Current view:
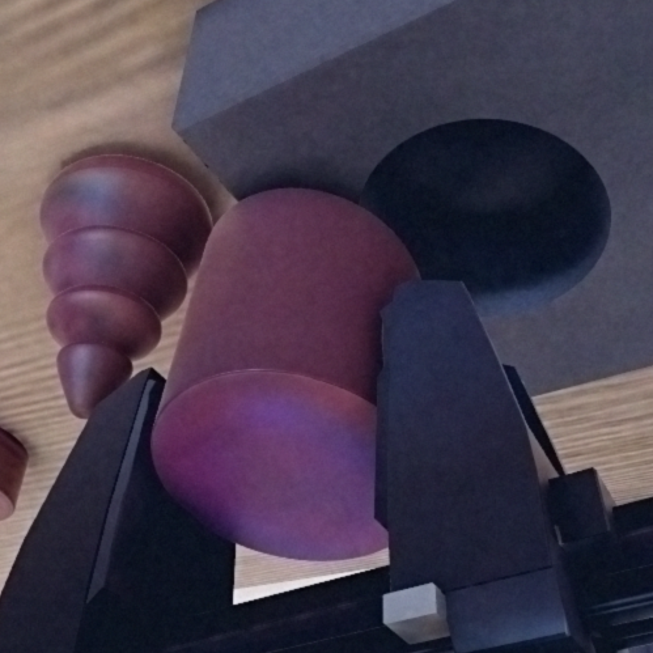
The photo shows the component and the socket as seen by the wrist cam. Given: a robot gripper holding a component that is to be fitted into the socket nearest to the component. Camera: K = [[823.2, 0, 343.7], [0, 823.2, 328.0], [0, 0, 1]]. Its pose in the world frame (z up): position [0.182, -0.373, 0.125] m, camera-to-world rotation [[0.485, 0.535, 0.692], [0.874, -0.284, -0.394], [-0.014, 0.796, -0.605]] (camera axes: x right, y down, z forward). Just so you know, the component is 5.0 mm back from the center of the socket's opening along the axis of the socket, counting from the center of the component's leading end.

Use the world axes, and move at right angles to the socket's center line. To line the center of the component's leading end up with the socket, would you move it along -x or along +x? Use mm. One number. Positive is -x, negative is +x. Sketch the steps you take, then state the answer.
Move right ≈ 28.2 mm, along [0.42, 0.91, 0.00]
Move farther from the camera ≈ -7.2 mm, along [0.91, -0.42, 0.00]
x: 28.2 × 0.42 + -7.2 × 0.91 = 5.3 mm
So: -5.3
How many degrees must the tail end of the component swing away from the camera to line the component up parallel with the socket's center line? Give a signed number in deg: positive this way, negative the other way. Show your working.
If it were straight, the component would be seen about 50° from end-on
It's seen about 40° from end-on
Its tail end leans 50 - 40 = 10° closer to the camera, so its leading end points farther from the camera
So: +10
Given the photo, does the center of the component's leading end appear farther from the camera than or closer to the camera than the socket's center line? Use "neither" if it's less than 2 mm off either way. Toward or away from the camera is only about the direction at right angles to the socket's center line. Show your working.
Leading end at [315, 288], socket at [483, 230]
Gap along the axis ≈ 5.0 mm
Pushed straight in, it lands at [316, 266]
Its miss has a component of 29.2 px farther from the camera
Scale that way ≈ 4.06 px/mm
Offset = 29.2 / 4.06 = 7.2 mm
So: Farther
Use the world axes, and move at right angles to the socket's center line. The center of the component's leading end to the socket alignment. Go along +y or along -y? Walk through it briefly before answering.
Move right ≈ 28.2 mm, along [0.42, 0.91, 0.00]
Move farther from the camera ≈ -7.2 mm, along [0.91, -0.42, 0.00]
y: 28.2 × 0.91 + -7.2 × -0.42 = 28.7 mm
So: +y
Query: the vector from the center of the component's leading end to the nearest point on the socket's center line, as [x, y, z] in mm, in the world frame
[5.3, 28.6, 0.0]
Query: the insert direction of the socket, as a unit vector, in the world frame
[0.00, 0.00, -1.00]
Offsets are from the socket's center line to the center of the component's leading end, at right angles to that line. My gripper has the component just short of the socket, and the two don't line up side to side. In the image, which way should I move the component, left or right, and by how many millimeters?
Right, 28.2 mm
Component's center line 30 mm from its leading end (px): [303, 424]
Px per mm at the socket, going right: 6.2
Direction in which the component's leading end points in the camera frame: [0.03, -0.68, 0.74]
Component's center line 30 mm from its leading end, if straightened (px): [307, 445]
